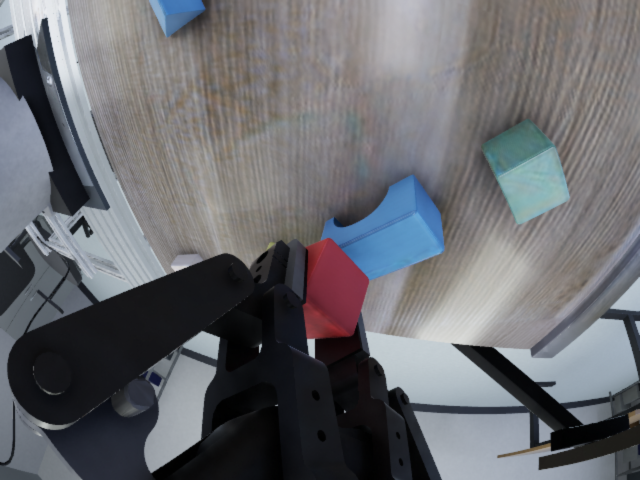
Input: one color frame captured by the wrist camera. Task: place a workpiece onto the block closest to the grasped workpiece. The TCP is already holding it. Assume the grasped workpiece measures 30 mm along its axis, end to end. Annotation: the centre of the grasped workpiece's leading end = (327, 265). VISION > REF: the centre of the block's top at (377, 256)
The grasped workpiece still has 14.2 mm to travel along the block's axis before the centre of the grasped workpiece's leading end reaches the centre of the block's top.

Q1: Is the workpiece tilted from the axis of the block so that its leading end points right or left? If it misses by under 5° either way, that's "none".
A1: right

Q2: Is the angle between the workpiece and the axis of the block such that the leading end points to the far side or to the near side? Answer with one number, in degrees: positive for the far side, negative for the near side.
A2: -1

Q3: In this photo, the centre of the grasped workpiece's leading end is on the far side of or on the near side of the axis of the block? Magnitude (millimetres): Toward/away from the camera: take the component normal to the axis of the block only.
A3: 2.9 mm to the near side

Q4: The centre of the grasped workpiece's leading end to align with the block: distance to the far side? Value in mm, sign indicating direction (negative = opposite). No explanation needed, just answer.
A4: 2.9

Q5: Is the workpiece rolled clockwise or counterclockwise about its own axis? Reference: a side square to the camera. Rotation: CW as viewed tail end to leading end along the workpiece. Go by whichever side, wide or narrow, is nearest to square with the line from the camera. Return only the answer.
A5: clockwise
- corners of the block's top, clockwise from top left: (314, 258), (415, 210), (445, 253), (349, 289)
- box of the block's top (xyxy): [314, 210, 445, 289]
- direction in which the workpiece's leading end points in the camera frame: [0.34, -0.68, 0.65]
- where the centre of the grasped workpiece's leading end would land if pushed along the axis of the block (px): (333, 244)
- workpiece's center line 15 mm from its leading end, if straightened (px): (319, 292)
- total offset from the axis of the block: 22.7 mm
